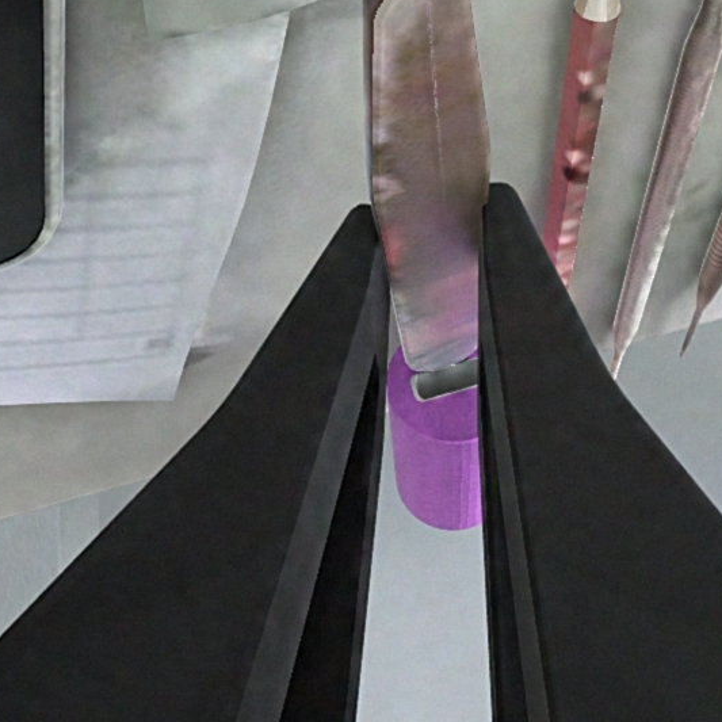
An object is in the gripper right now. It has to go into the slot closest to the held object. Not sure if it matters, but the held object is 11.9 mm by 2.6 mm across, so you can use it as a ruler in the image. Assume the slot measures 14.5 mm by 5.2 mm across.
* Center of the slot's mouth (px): (454, 377)
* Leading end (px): (442, 361)
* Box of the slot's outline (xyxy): [412, 355, 497, 401]
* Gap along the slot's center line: 12.9 mm
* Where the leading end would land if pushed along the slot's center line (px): (442, 398)
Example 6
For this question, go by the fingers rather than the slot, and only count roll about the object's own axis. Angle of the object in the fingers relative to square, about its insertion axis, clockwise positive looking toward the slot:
-18°
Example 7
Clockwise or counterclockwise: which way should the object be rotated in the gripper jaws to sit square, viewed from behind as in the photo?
Clockwise
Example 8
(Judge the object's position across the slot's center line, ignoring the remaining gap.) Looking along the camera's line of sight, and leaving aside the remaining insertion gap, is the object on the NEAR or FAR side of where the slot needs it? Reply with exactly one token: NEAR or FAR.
NEAR
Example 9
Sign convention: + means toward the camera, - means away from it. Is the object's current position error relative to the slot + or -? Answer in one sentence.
The error is +.
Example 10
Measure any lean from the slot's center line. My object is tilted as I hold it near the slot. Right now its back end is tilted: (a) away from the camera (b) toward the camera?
b
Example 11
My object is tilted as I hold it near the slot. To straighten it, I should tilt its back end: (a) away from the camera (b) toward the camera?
a
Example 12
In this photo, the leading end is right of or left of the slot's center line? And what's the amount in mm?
Left, 2.1 mm
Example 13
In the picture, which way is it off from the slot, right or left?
left
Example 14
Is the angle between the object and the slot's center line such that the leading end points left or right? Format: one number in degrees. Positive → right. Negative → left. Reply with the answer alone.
0
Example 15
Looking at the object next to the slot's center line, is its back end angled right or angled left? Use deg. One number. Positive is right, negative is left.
0
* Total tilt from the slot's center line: 18°
